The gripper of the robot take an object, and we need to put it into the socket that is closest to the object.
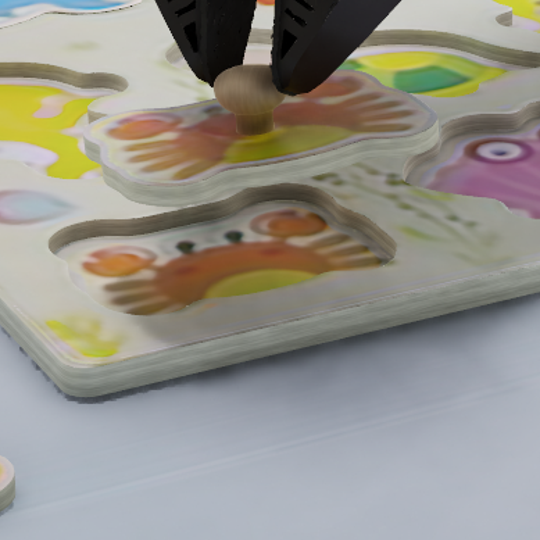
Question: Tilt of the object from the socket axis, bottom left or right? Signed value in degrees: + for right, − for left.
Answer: 4.0

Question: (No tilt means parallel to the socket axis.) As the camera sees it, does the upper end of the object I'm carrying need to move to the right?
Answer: Yes

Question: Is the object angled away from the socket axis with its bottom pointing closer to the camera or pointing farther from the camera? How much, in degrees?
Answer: closer, 3.1°

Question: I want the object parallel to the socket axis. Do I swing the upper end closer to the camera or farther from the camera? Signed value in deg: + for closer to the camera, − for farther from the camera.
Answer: 3.1

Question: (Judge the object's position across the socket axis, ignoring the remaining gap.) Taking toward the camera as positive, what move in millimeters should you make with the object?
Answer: -13.6 mm

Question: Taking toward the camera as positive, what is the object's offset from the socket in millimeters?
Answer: 13.6 mm

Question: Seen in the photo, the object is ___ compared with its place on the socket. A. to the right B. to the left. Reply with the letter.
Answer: A

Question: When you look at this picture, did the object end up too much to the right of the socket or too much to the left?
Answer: right

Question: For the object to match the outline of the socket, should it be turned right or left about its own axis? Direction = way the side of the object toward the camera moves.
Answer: right

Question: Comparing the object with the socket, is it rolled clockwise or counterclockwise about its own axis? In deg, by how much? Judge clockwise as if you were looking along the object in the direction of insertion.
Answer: clockwise, 3.0°

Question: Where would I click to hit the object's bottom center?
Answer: (258, 144)

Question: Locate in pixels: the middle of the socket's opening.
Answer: (219, 245)

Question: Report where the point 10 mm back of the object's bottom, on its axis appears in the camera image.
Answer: (252, 91)

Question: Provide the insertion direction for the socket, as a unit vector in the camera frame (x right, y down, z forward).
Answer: [0.03, 0.92, 0.39]

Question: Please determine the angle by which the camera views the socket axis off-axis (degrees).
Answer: 65.6°

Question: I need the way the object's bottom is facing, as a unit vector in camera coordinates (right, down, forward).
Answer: [0.10, 0.94, 0.33]

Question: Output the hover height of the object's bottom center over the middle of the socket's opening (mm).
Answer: 25.7 mm

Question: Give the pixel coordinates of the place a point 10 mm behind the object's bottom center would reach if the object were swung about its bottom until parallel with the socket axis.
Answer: (256, 92)

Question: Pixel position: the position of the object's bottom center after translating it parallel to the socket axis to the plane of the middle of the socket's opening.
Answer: (261, 275)
